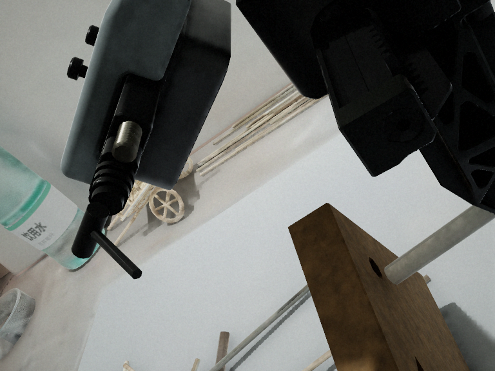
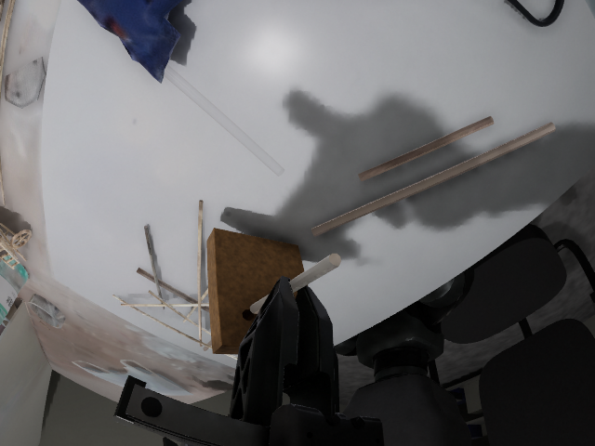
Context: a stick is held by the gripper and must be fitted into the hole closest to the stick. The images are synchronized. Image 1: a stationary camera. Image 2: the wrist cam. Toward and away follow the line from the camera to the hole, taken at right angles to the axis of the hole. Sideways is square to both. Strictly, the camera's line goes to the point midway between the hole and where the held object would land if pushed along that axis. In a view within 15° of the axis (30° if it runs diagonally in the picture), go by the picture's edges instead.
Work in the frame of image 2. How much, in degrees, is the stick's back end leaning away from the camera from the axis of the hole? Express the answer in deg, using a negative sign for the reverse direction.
-8.3

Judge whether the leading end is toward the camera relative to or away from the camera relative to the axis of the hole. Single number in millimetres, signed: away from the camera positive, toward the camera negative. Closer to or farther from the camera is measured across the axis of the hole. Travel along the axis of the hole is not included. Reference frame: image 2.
5.0

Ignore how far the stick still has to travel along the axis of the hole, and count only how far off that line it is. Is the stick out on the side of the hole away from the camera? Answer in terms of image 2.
Yes

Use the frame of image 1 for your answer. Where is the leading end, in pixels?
(390, 276)

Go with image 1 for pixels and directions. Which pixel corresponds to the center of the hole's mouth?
(375, 268)

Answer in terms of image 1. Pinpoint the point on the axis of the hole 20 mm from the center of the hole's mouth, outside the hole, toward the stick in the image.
(426, 239)

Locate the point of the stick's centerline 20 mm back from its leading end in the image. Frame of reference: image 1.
(437, 243)

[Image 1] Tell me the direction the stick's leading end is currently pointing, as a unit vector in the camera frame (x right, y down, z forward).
[-0.64, 0.61, 0.46]

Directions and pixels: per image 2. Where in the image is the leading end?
(254, 308)

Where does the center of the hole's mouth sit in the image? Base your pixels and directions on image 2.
(248, 315)

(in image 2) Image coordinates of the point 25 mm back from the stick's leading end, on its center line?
(273, 298)

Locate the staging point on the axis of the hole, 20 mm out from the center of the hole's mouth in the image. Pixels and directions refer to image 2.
(262, 301)

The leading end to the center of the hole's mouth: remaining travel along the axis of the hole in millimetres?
2.8 mm

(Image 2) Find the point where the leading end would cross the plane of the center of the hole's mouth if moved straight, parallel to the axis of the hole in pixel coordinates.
(252, 310)

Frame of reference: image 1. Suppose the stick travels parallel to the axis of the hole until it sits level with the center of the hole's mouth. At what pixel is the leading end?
(383, 280)

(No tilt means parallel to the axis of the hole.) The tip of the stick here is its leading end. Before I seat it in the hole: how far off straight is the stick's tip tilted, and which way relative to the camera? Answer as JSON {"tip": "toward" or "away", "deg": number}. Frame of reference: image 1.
{"tip": "away", "deg": 8.8}

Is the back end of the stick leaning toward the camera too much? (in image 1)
Yes
